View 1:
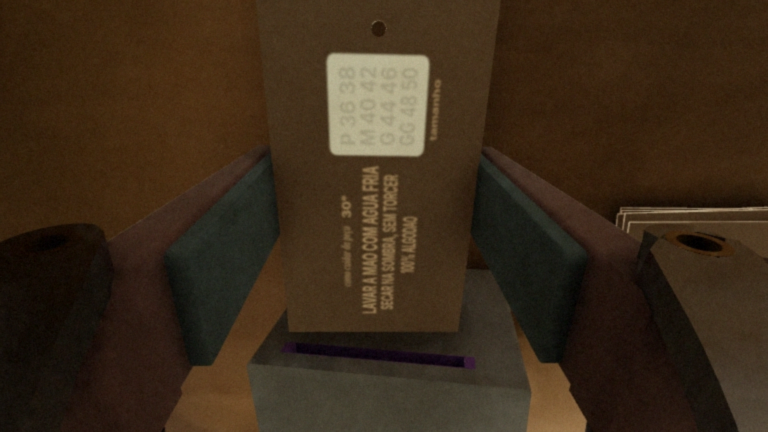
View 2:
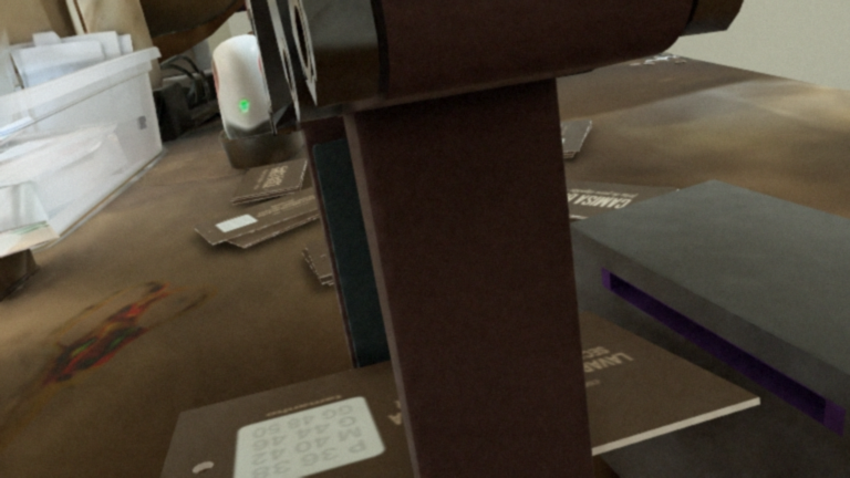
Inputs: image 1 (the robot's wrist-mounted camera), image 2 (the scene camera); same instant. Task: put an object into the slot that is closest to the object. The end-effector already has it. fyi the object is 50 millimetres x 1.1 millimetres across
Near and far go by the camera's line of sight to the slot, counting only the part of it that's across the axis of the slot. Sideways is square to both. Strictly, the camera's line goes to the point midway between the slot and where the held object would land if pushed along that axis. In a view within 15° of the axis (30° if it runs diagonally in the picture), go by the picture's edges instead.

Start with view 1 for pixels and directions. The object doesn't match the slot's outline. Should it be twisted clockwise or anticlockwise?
clockwise
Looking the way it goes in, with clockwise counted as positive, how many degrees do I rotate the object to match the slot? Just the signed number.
+11
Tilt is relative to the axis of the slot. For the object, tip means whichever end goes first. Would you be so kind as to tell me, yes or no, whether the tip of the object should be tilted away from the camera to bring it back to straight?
No
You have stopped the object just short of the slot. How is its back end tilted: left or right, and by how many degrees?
Right, 3°
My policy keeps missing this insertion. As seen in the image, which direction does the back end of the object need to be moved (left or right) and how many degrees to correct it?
Left, 3 degrees
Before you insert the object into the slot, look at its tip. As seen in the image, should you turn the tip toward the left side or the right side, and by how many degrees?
The right side, 3 degrees
